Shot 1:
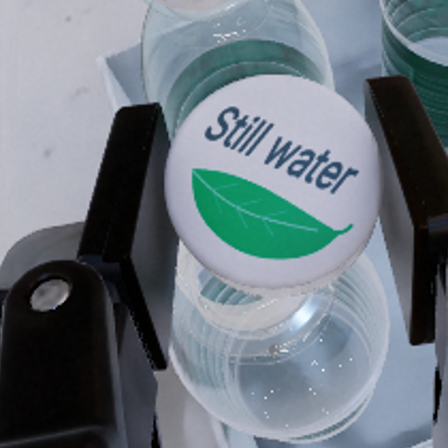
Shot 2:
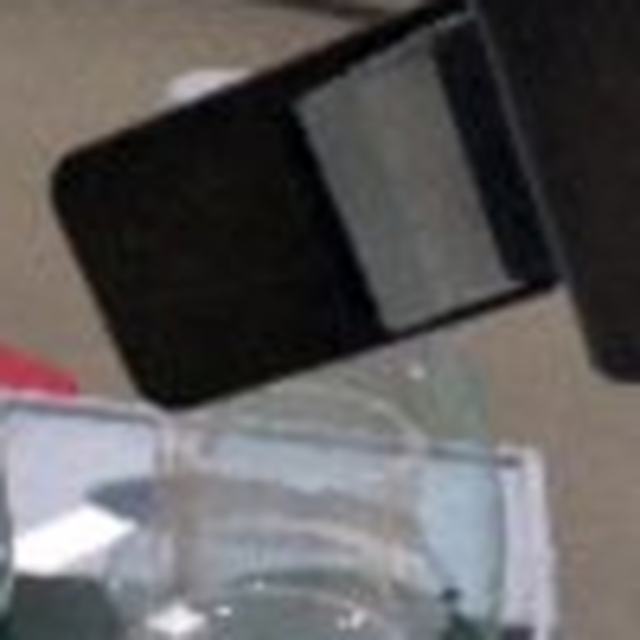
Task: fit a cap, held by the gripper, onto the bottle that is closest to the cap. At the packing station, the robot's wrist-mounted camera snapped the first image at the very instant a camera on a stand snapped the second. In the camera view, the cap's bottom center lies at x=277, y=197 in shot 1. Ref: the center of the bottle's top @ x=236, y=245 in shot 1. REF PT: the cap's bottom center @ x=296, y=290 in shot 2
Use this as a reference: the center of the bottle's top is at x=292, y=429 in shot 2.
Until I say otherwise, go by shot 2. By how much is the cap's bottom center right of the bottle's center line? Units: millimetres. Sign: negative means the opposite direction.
-0.6

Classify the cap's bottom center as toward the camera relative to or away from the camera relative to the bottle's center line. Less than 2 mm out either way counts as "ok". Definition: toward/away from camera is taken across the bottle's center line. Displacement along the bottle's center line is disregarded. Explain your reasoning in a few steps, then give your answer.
Shot 2: bottom at x=296, y=290, bottle at x=292, y=429
Shot 1: bottom at x=277, y=197, bottle at x=236, y=245
Let g be the gap along the axis, d the offset away from shot 2's camera, and s the offset to the right in shot 2
s ≈ -0.6 mm
In shot 2 it looks 13.1 mm out along the axis: 0.92 g + 0.39 d = 13.1
In shot 1 it looks 9.6 mm across the axis (right is positive): 1.0 d - 0.05 s = 9.6
Solving: g = 10.2 mm, d = 9.6 mm
So: away

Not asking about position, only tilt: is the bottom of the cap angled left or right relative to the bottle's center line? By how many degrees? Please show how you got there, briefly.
Bottom at x=296, y=290
10 mm back along its center line: x=325, y=189
If it were straight, that would be at x=304, y=184
The difference has a component of 21.4 px right
At about 10.88 px/mm, that's 21.4 / 10.88 = 2.0 mm
Its top leans asin(2.0 / 10) = 12° that way, so its bottom points left
So: 12° left
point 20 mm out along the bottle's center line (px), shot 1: x=214, y=203
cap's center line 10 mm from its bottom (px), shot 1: x=274, y=184
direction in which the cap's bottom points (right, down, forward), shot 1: [0.13, 0.22, 0.97]
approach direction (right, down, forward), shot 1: [0.18, 0.40, 0.90]
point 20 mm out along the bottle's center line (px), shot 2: x=308, y=214
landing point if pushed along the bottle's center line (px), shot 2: x=289, y=390
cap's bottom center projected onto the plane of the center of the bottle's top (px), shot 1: x=283, y=219

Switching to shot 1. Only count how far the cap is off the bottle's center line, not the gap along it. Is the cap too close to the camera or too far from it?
Too far

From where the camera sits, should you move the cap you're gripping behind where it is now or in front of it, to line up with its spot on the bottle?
In front
